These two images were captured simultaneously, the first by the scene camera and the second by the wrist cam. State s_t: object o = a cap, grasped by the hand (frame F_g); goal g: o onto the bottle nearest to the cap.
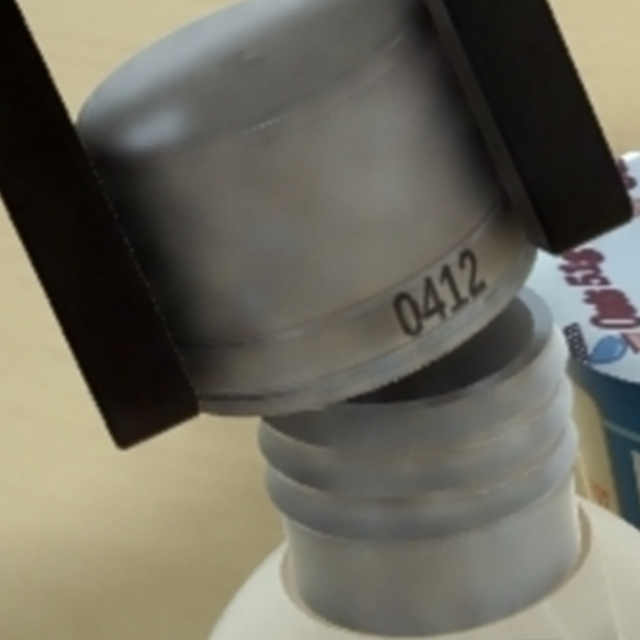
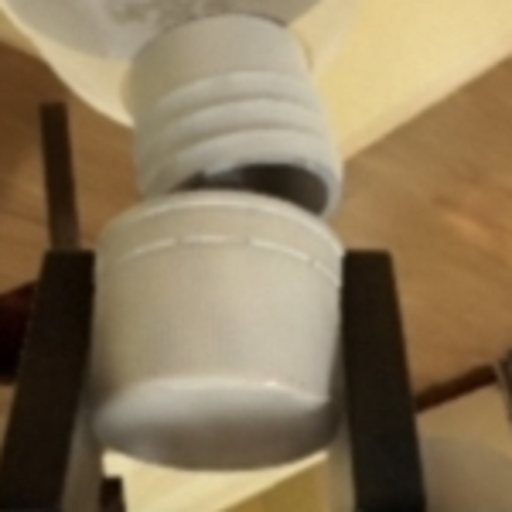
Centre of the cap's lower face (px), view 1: [351, 308]
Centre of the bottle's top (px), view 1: [404, 338]
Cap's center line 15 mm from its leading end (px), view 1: [284, 149]
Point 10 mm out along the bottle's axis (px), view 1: [388, 231]
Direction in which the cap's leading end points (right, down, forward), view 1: [0.31, 0.85, 0.42]
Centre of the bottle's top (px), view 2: [246, 212]
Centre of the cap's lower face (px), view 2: [220, 264]
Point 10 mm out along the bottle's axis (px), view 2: [262, 280]
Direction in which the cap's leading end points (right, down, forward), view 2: [0.01, -0.88, 0.48]
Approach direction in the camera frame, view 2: [-0.20, -0.90, 0.39]
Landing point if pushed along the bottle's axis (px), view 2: [212, 228]
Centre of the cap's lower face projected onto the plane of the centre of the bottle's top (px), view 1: [361, 366]
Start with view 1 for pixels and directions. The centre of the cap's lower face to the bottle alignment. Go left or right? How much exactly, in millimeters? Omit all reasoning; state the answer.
3.9 mm right
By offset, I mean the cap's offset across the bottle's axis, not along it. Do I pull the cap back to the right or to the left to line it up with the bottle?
right
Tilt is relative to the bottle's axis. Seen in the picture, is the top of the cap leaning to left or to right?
left
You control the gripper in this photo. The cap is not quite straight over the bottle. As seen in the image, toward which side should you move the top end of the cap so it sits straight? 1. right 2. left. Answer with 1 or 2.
1
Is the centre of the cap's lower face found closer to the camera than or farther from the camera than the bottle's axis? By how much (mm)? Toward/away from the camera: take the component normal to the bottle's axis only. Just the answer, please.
3.8 mm closer
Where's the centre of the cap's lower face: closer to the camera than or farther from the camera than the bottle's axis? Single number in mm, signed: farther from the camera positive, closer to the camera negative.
-3.8
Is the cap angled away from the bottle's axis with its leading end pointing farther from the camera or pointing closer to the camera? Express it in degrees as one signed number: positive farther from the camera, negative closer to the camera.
-3
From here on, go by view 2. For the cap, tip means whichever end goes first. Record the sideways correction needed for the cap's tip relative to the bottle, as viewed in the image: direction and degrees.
Left, 11°
